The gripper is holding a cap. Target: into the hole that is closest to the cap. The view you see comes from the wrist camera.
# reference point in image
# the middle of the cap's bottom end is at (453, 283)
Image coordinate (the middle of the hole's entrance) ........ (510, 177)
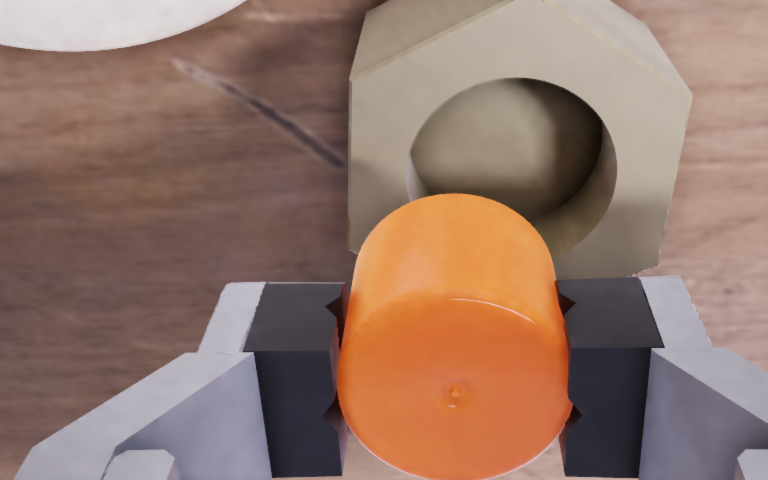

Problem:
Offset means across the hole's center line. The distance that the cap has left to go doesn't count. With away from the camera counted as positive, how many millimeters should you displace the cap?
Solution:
-2.6 mm
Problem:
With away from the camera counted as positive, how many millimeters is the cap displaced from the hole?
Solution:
2.6 mm
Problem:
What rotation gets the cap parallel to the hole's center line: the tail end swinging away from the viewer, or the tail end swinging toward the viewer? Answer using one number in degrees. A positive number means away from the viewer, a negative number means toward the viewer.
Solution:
2
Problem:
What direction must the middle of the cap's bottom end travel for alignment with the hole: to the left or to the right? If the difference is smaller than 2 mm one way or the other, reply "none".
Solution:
right
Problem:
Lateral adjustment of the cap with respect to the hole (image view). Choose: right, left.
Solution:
Right
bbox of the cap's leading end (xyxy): [354, 193, 554, 366]
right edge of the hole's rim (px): (617, 168)
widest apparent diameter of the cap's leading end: 200 px
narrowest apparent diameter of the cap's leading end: 172 px
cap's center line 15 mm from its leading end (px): (454, 347)
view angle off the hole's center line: 26 degrees
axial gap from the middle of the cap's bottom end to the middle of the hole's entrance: 25.4 mm
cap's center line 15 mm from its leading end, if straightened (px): (454, 351)
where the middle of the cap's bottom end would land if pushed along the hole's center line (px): (451, 197)
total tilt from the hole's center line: 2 degrees
